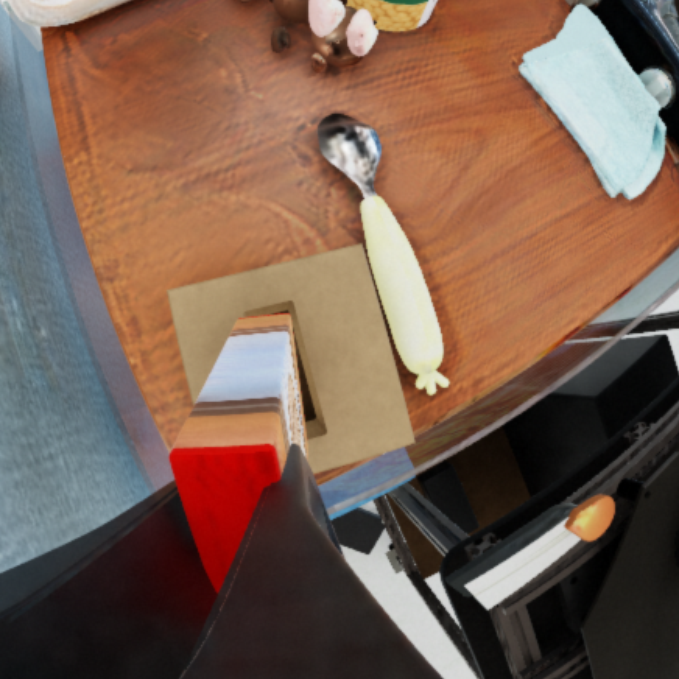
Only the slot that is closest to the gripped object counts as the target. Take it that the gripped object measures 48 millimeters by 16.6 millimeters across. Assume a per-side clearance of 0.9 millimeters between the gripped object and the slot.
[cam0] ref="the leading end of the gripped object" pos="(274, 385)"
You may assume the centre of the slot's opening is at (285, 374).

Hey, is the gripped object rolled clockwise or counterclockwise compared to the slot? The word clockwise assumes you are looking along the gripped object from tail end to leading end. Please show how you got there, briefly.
Across its leading end, its midline runs from (248, 388) to (300, 383)
Matched to the slot, that would run from (249, 391) to (299, 380)
So it's rolled about 7° clockwise
Final answer: clockwise

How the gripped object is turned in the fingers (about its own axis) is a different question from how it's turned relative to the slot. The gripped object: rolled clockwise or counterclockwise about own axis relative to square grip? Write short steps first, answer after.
Across its leading end, its midline runs from (248, 388) to (300, 383)
Square in the fingers, that would run from (249, 391) to (299, 379)
So it's rolled about 9° clockwise
Final answer: clockwise

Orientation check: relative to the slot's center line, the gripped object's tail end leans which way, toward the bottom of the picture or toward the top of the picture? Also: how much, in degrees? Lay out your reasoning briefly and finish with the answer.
Leading end at (274, 385)
50 mm back along its center line: (259, 479)
If it were straight, that would be at (276, 403)
The difference has a component of 79.6 px toward the bottom of the picture
At about 4.48 px/mm, that's 79.6 / 4.48 = 17.8 mm
Its tail end leans asin(17.8 / 50) = 21° that way, so its leading end points toward the top of the picture
Final answer: 21° down

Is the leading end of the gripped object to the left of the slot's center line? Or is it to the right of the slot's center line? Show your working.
Leading end at (274, 385), slot at (285, 374)
Gap along the axis ≈ 14.0 mm
Pushed straight in, it lands at (273, 382)
Its miss has a component of 11.2 px left
Scale that way ≈ 2.85 px/mm
Offset = 11.2 / 2.85 = 3.9 mm
Final answer: left

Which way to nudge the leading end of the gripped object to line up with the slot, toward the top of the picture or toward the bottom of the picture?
up

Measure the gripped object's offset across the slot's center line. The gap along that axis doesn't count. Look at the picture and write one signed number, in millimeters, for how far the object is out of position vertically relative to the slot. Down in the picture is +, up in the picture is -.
+3.2 mm
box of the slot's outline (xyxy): [242, 299, 328, 447]
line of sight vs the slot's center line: 3°
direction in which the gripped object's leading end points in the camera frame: [0.02, -0.15, 0.99]
